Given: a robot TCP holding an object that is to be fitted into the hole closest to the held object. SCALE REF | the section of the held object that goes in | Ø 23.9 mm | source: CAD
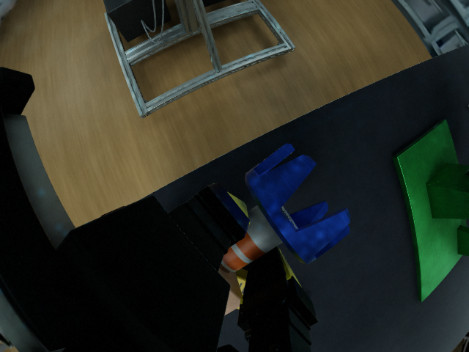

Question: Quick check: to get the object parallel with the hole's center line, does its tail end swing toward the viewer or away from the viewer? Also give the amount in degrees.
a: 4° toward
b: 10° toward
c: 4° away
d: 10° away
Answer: d

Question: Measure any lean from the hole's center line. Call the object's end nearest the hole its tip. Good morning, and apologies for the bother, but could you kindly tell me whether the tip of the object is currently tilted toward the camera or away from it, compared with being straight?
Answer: Away
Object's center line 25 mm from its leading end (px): (260,229)

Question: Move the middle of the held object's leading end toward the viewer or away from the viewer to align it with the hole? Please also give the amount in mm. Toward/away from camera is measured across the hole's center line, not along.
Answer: Can't tell exactly from this view: somewhere between 4.0 mm toward and 6.0 mm away. I'd look again from closer, or from another side.
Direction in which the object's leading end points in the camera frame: [-0.79, 0.59, 0.14]
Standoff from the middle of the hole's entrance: 4.3 mm
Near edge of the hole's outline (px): (209,256)
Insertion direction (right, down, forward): [-0.80, 0.60, -0.04]
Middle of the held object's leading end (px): (224,253)

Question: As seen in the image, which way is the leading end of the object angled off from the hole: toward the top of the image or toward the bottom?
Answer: top

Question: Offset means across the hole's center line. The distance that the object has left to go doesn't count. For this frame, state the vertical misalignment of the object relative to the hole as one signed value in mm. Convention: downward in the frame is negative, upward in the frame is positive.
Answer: -3.4 mm

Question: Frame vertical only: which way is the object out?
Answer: Toward the bottom
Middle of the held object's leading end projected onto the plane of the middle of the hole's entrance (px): (218,257)
